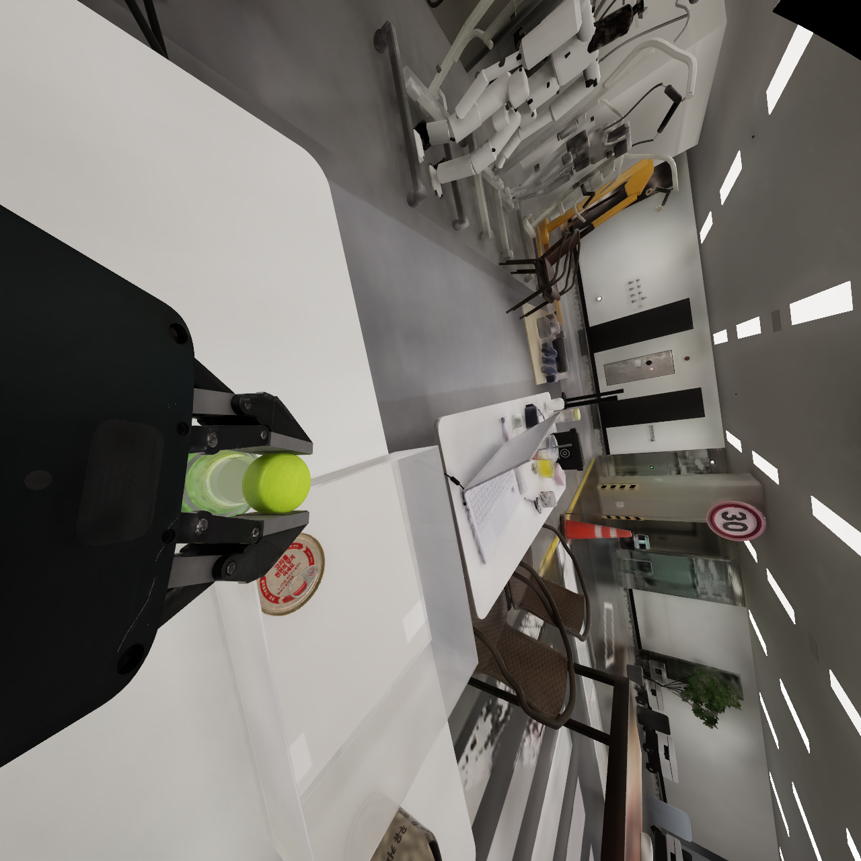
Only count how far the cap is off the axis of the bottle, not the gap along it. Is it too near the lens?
No
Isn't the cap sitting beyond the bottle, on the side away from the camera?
Yes
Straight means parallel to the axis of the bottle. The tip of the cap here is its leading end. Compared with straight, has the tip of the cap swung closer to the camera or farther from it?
closer
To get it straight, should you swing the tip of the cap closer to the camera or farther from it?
farther
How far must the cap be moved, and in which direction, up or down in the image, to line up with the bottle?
2.4 mm up
